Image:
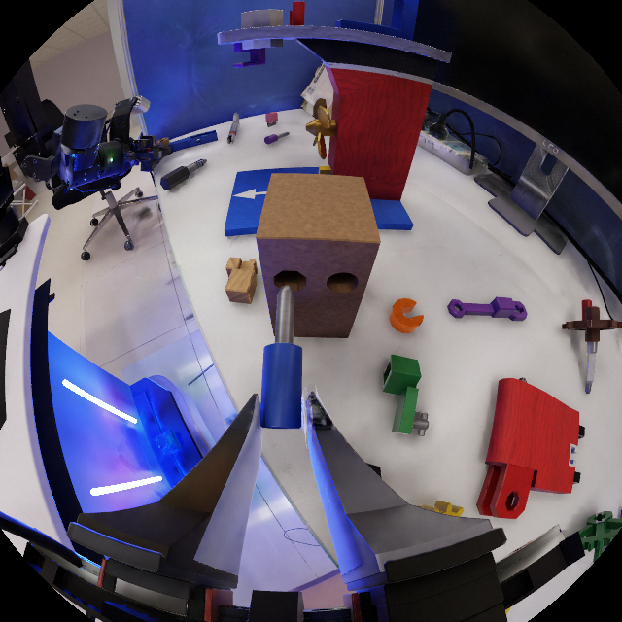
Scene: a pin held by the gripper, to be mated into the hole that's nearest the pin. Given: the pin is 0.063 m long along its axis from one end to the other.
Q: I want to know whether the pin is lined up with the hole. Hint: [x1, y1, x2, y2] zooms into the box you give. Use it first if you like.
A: [190, 200, 410, 420]
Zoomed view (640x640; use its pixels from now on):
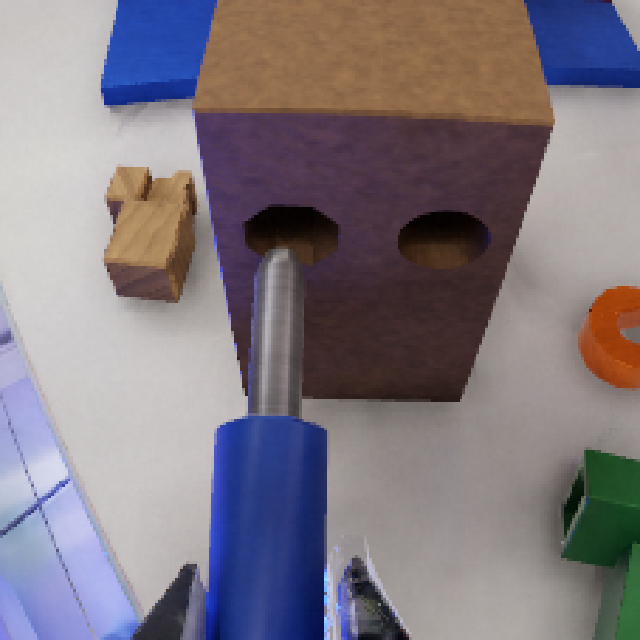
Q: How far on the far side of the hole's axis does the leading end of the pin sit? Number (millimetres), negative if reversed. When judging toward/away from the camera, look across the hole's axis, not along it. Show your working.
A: Leading end at (281, 254), hole at (292, 236)
Gap along the axis ≈ 11.2 mm
Pushed straight in, it lands at (286, 202)
Its miss has a component of 33.8 px nearer to the camera
Scale that way ≈ 3.62 px/mm
Offset = 33.8 / 3.62 = 9.3 mm
Answer: -9.3
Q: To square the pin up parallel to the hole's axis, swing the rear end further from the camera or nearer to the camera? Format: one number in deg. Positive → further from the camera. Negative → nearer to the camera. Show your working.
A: If it were straight, the pin would be seen about 53° from end-on
It's seen about 60° from end-on
Its rear end leans 60 - 53 = 7° further from the camera, so its leading end points nearer to the camera
Answer: -7
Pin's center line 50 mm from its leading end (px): (268, 572)
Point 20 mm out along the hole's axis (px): (285, 331)
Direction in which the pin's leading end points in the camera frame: [0.00, -0.91, 0.42]
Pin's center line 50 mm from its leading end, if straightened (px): (260, 564)
